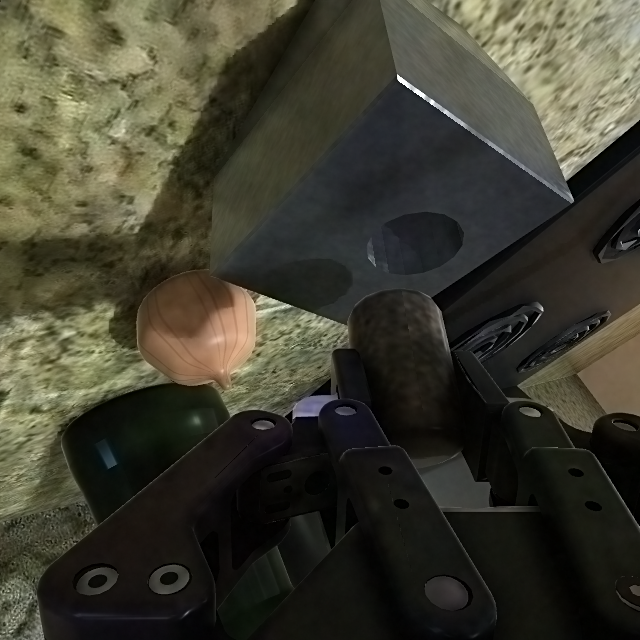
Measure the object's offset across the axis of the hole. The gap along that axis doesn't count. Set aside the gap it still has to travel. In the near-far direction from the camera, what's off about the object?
It's too far from the camera.
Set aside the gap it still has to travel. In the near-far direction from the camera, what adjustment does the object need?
Move it nearer the camera.
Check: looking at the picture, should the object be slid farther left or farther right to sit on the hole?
Farther right
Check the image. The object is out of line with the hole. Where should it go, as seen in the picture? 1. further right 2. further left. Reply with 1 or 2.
1
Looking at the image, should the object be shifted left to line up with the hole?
No
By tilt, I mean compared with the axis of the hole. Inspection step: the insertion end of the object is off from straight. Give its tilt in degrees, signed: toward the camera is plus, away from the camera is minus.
-3°
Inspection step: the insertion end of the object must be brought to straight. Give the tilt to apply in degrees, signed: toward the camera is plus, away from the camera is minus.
3°
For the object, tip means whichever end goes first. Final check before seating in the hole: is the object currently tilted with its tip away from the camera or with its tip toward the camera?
It is tilted with its tip 3° away from the camera.
